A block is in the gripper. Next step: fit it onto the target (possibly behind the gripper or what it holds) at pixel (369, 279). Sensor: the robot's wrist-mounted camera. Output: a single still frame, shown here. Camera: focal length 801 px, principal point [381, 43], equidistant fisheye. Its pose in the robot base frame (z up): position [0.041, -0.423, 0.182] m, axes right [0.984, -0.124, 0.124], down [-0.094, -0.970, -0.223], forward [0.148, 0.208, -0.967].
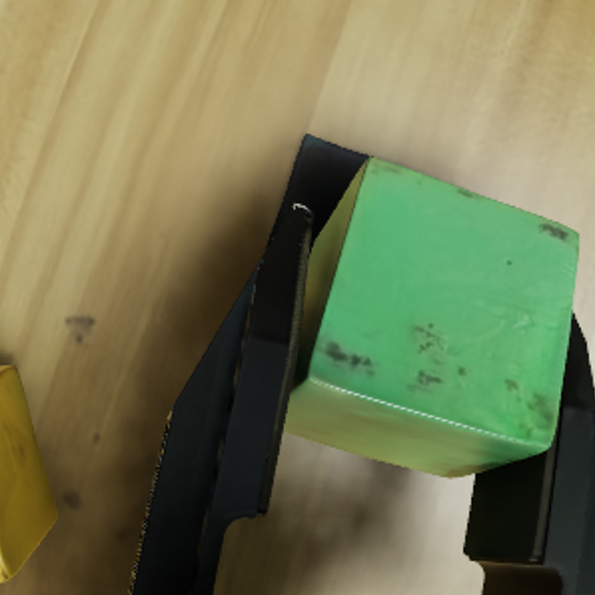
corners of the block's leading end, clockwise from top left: [313, 240], [488, 301], [453, 481], [256, 424]
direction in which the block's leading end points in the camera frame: [-0.30, 0.58, 0.76]
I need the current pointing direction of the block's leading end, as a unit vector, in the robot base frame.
[-0.24, -0.36, -0.90]
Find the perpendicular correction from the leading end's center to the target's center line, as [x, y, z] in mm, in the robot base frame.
[2.2, 14.3, 0.0]
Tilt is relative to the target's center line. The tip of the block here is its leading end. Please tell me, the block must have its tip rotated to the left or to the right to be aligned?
To the right.
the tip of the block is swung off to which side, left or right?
left
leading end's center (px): [381, 360]
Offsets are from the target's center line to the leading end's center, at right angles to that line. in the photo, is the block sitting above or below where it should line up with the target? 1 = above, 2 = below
2
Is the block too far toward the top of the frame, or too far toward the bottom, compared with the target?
Too far toward the bottom
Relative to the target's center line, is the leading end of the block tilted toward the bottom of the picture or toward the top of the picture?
down
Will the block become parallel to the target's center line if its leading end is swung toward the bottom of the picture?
no
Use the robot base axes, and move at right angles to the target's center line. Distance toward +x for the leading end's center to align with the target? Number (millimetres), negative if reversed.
2
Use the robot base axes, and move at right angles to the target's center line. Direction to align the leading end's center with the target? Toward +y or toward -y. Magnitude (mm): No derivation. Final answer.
+y, 14 mm
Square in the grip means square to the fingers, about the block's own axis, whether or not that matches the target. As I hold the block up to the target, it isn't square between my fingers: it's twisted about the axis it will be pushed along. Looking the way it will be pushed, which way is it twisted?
Clockwise
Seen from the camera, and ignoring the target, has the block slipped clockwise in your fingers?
Yes
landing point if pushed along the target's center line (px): [367, 342]
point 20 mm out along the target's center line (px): [379, 286]
